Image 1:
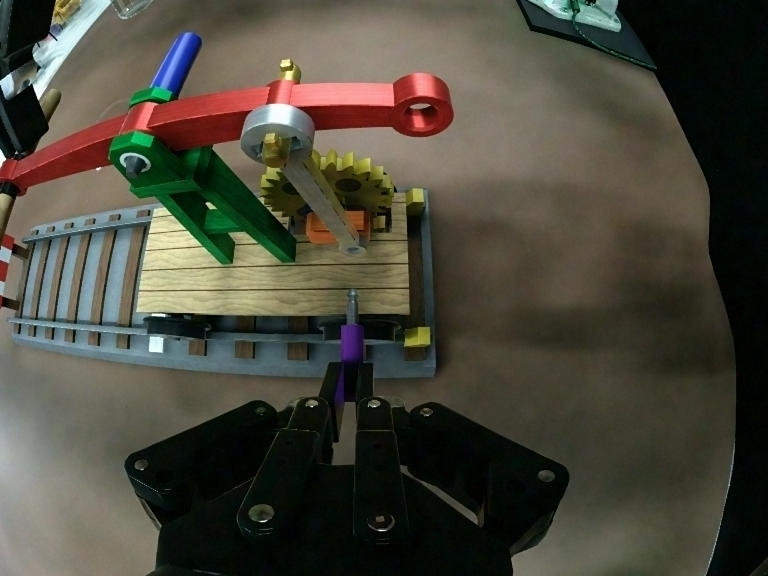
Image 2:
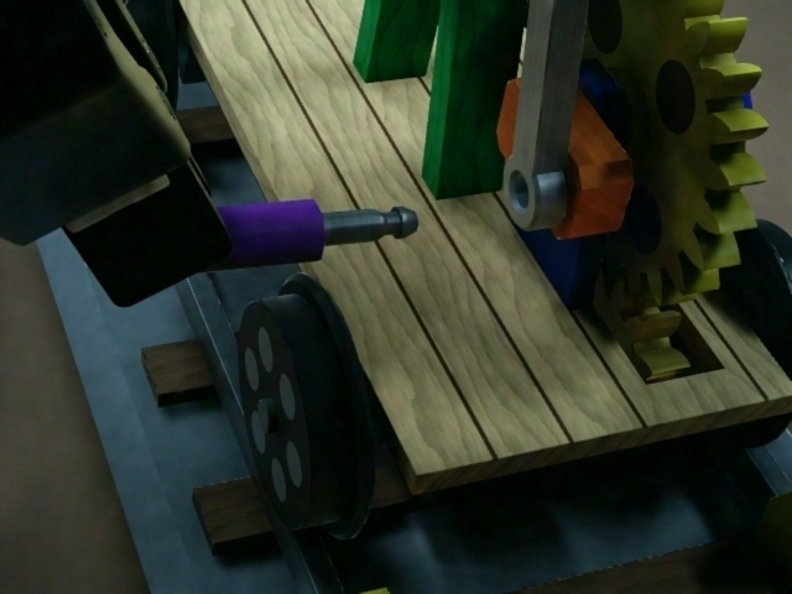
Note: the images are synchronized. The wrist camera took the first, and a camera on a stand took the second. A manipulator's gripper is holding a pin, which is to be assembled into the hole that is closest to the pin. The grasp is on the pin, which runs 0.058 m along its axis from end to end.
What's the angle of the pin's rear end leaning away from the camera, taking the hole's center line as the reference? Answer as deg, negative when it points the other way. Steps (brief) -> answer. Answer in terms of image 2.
If it were straight, the pin would be seen about 69° from end-on
It's seen about 65° from end-on
Its rear end leans 69 - 65 = 4° nearer to the camera, so its leading end points further from the camera
=> -4

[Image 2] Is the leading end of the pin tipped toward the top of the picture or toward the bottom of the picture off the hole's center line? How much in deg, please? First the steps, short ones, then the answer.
Leading end at x=413, y=221
30 mm back along its center line: x=259, y=235
If it were straight, that would be at x=258, y=247
The difference has a component of 11.5 px toward the top of the picture
At about 5.66 px/mm, that's 11.5 / 5.66 = 2.0 mm
Its rear end leans asin(2.0 / 30) = 4° that way, so its leading end points toward the bottom of the picture
=> down, 4°

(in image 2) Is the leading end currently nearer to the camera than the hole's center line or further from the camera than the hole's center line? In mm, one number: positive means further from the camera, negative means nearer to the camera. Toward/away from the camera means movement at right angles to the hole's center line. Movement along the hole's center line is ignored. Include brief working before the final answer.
Image 2: leading end at x=413, y=221, hole at x=519, y=191
Image 1: leading end at x=352, y=289, hole at x=353, y=250
Let g be the gap along the axis, d the offset away from image 2's camera, and s the offset downward in image 2
s ≈ 2.2 mm
In image 2 it looks 19.9 mm out along the axis: 0.91 g + 0.42 d = 19.9
In image 1 it looks 0.1 mm across the axis (right is positive): -0.67 d + 0.74 s = 0.1
Solving: g = 20.8 mm, d = 2.3 mm
=> 2.3

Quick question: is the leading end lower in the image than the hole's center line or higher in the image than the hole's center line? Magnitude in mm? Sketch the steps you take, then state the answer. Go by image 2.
Leading end at x=413, y=221, hole at x=519, y=191
Gap along the axis ≈ 20.9 mm
Pushed straight in, it lands at x=515, y=204
Its miss has a component of 11.7 px toward the bottom of the picture
Scale that way ≈ 5.34 px/mm
Offset = 11.7 / 5.34 = 2.2 mm
=> lower, 2.2 mm
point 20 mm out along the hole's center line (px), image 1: x=352, y=286
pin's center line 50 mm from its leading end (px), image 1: x=352, y=386
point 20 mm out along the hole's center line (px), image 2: x=420, y=208
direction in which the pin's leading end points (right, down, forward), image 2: [0.91, -0.10, 0.40]
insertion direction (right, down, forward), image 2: [0.93, -0.17, 0.34]
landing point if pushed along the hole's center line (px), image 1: x=353, y=251

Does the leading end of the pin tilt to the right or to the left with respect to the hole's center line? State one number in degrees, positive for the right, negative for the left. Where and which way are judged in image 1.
0

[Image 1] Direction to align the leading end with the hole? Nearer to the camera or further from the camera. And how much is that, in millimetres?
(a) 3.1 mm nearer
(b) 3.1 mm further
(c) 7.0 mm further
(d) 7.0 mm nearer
a

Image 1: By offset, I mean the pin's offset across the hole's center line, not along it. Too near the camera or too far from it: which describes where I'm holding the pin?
Too far from it.
